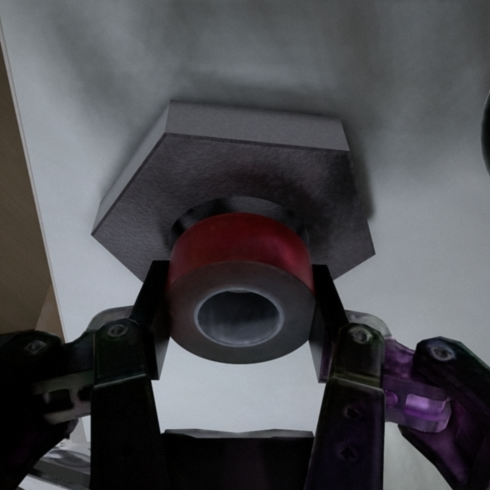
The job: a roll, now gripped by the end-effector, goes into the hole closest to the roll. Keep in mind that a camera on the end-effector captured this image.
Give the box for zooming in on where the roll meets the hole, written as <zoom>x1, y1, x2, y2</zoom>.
<zoom>100, 150, 380, 430</zoom>
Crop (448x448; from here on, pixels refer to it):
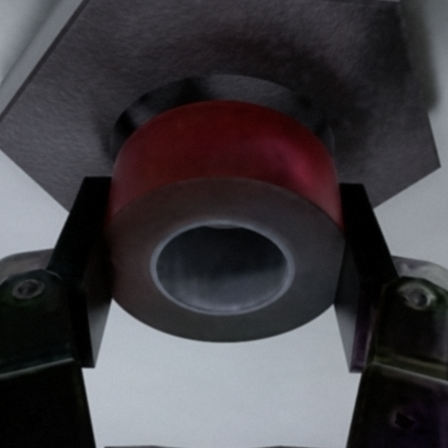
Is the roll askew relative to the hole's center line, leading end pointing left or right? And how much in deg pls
Right, 2°
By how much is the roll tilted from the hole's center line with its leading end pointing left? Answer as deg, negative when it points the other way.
-2
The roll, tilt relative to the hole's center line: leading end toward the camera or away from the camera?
Away
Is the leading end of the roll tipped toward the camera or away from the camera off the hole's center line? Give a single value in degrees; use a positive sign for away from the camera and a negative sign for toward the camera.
11
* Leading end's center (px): (225, 188)
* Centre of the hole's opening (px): (223, 153)
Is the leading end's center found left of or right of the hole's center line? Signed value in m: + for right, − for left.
0.0004
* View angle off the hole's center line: 51°
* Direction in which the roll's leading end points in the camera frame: [0.01, -0.64, 0.77]
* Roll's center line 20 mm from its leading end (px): (224, 253)
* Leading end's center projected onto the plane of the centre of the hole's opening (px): (224, 154)
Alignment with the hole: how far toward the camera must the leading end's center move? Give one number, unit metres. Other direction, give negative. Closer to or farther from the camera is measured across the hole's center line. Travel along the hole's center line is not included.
0.0001
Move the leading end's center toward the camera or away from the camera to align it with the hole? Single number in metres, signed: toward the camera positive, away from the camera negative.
0.0001
